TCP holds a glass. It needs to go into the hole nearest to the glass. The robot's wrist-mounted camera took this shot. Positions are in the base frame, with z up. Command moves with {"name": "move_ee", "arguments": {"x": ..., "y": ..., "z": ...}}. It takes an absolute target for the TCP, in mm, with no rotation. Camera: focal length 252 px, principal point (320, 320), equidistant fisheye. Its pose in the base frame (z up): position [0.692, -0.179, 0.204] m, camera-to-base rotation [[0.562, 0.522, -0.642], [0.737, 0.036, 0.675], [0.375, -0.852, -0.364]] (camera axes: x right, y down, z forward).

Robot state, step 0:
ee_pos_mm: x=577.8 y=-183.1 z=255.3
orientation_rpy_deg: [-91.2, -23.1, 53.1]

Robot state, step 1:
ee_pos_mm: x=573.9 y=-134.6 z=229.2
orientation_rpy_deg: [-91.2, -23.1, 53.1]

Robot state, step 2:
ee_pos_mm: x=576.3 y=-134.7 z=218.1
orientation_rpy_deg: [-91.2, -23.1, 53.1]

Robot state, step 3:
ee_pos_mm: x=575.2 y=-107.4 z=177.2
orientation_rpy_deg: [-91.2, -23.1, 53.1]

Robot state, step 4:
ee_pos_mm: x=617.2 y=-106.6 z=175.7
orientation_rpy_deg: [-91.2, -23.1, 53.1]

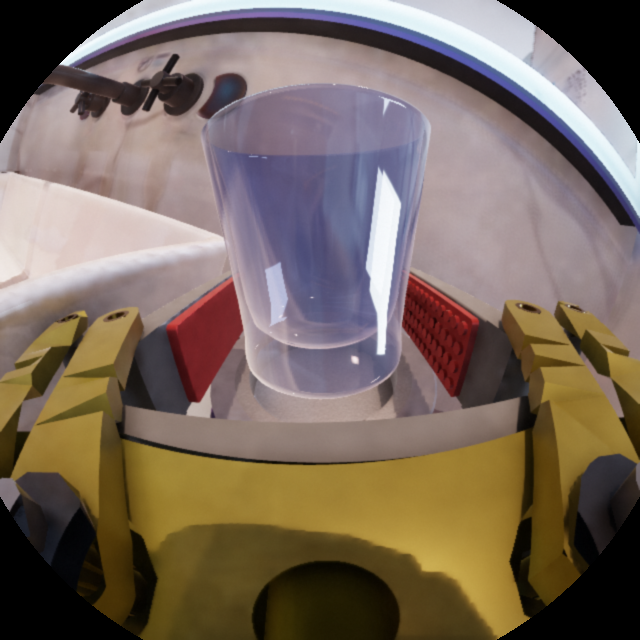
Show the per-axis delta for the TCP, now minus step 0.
x=39.4 y=76.5 z=-79.6

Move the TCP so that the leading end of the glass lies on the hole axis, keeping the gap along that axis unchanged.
{"name": "move_ee", "arguments": {"x": 618.0, "y": -107.5, "z": 175.4}}

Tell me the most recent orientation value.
[-91.2, -23.1, 53.1]
